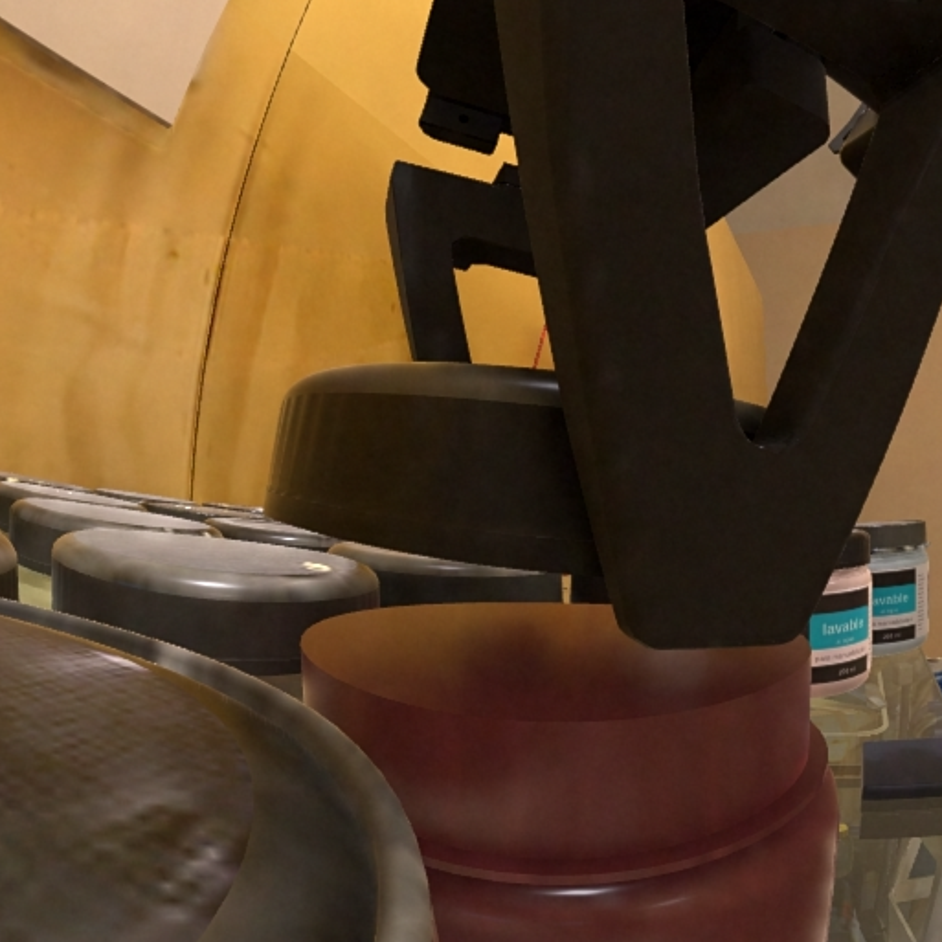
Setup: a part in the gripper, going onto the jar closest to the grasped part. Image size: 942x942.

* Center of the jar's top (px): (555, 640)
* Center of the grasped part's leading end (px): (550, 548)
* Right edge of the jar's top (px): (794, 629)
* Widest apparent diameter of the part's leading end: 577 px
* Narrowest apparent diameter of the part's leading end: 39 px
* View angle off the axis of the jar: 77.7°
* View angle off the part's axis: 87.2°
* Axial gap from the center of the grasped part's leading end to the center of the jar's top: 11.6 mm
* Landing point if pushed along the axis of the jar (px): (550, 638)
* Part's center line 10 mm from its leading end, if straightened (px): (551, 468)
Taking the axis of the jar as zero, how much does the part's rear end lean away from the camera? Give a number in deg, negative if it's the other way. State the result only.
1.0
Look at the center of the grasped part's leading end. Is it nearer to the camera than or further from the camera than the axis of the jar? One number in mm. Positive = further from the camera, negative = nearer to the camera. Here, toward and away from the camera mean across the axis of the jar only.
0.8
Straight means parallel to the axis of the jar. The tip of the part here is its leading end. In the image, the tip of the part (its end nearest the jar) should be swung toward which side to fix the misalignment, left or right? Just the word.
right
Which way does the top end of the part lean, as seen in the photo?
Right
